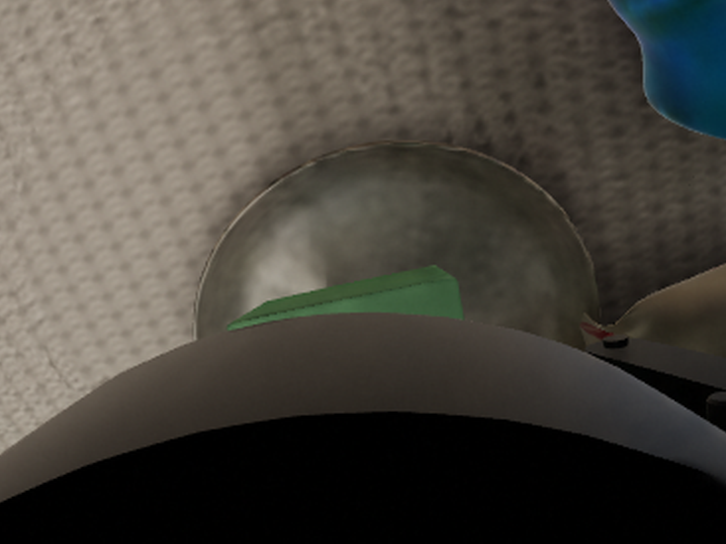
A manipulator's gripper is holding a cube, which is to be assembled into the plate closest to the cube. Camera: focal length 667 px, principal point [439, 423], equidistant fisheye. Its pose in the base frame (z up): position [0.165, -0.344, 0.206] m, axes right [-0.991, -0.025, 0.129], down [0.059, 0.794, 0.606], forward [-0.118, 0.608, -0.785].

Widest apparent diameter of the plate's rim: 398 px
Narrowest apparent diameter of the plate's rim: 345 px
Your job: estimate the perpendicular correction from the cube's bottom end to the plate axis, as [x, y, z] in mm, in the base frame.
[-12.2, 11.5, 0.0]
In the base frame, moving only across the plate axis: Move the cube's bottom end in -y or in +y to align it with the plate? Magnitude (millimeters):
+y, 11.5 mm
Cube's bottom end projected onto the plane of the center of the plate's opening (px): [363, 318]
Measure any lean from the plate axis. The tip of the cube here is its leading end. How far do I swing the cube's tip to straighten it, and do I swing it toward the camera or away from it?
20°, toward the camera
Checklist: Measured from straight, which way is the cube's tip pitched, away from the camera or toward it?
The tip is pitched 20° away from the camera.
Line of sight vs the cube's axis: 12°
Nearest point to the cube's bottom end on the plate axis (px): [409, 395]
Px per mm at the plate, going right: 3.0
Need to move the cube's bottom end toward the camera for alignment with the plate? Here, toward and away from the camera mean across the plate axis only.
No
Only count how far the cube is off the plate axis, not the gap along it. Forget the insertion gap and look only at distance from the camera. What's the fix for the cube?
Move it away from the camera.
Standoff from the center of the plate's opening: 28.4 mm
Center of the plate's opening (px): [401, 347]
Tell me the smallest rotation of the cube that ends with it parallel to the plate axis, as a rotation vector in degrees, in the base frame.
[-20, -2, 0]
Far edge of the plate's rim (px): [416, 494]
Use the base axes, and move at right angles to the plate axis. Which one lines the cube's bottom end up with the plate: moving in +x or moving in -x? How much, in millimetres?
-x, 12.2 mm
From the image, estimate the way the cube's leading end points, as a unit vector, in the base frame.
[-0.03, 0.35, -0.94]
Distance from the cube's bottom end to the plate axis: 16.8 mm
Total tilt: 20°
